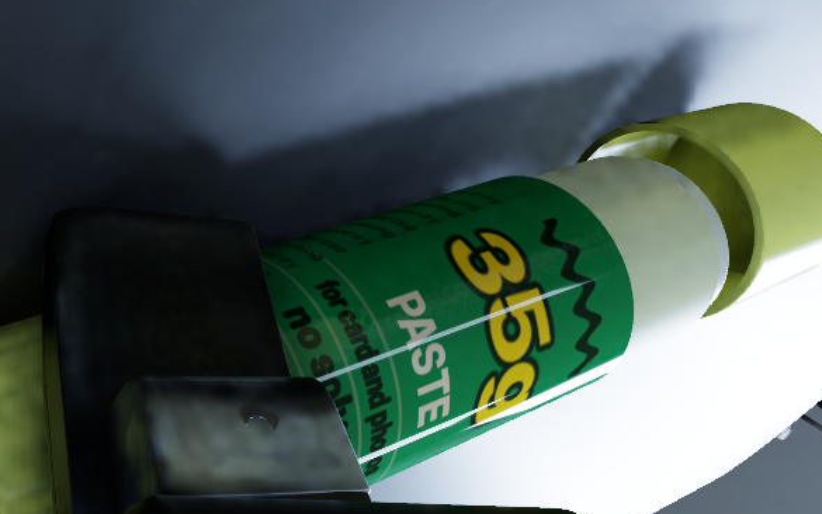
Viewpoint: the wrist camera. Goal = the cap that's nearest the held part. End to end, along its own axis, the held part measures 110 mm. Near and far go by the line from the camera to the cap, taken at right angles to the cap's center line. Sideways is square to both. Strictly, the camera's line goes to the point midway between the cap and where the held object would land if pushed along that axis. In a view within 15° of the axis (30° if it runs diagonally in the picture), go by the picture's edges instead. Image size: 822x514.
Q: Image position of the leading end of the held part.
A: (647, 239)

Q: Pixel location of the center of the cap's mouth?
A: (656, 222)

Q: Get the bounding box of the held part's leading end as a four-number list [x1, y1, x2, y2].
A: [573, 156, 731, 320]

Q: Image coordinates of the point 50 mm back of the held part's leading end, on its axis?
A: (401, 331)

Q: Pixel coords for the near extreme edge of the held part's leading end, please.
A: (721, 214)

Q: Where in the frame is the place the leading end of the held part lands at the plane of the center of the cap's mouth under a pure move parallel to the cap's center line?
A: (660, 234)

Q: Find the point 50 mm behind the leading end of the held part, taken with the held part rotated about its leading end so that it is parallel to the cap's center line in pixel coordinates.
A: (424, 315)

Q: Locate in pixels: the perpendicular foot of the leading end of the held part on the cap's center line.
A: (642, 226)

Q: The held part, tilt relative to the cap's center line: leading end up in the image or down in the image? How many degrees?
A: Up, 1°

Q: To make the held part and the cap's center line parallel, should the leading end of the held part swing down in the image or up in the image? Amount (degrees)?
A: Down, 1°

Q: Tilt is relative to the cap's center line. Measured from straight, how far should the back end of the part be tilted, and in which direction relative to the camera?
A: 6°, toward the camera

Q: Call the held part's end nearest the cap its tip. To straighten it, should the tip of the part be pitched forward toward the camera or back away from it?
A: The tip should be pitched back away from the camera.

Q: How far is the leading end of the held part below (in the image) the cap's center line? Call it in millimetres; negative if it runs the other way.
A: 1.9

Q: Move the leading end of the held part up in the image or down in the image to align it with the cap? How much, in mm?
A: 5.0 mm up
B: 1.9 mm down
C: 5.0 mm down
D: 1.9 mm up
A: D

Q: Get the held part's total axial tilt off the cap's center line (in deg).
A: 6°
